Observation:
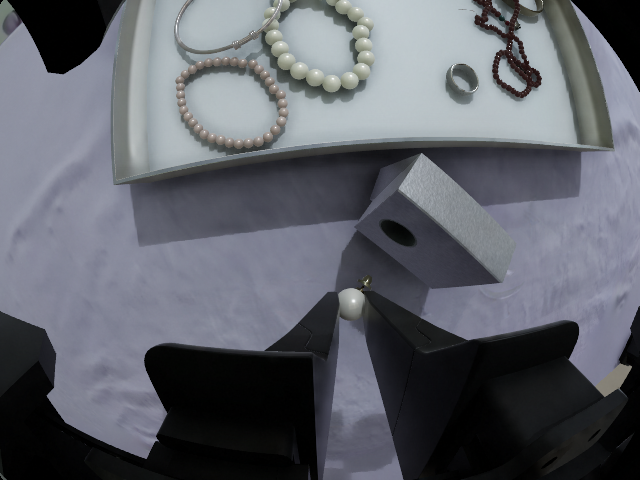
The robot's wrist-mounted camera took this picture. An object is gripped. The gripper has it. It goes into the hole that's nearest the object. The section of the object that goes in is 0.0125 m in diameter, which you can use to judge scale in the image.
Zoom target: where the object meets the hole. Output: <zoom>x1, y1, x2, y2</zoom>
<zoom>290, 190, 450, 350</zoom>
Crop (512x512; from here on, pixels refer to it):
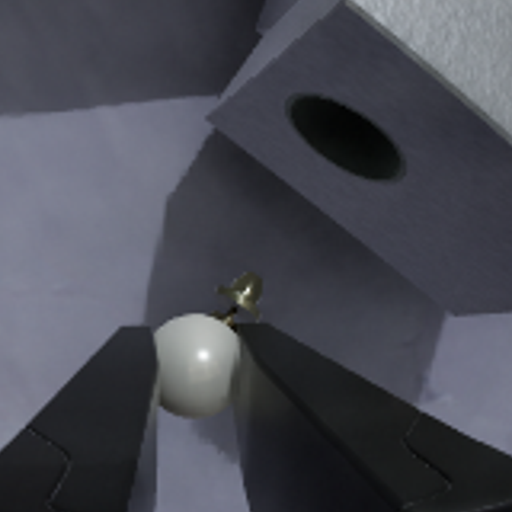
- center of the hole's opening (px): [344, 139]
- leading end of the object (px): [256, 275]
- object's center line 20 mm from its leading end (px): [167, 406]
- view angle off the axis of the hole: 65 degrees
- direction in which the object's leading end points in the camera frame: [0.58, -0.77, 0.26]

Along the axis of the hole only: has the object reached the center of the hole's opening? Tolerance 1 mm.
no
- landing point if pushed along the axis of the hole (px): [340, 146]
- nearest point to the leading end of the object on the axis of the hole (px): [259, 271]

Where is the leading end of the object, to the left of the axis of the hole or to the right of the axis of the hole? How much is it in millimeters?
0.0 mm

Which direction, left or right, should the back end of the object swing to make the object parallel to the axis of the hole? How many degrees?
0 degrees

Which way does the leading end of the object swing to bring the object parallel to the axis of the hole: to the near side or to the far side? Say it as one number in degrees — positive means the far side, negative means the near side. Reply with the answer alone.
0
